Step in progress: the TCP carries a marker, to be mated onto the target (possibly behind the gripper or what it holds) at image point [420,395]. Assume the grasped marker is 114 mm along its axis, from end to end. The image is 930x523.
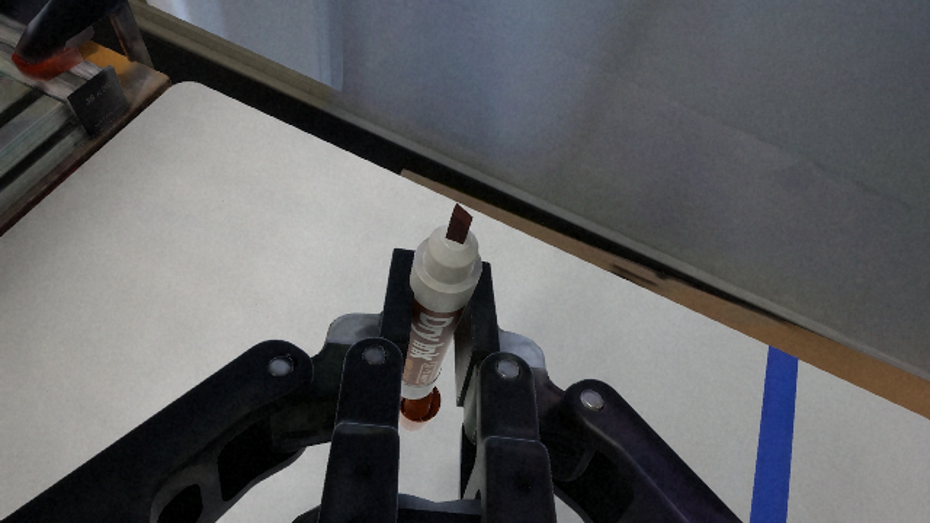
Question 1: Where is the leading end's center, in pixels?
(413,376)

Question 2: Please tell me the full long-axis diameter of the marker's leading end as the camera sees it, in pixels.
46 px

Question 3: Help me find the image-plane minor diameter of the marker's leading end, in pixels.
45 px

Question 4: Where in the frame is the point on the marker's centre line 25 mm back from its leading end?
(420,355)

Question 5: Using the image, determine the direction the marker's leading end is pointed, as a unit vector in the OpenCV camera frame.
[-0.18, 0.49, 0.86]

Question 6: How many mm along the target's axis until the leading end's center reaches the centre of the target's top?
8.4 mm

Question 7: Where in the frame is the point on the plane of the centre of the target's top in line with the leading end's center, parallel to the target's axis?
(411,383)

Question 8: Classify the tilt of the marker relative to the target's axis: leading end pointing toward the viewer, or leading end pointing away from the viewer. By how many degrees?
Away, 1°

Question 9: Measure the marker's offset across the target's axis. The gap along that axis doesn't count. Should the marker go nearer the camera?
Yes

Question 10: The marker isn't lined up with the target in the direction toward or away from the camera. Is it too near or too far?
Too far
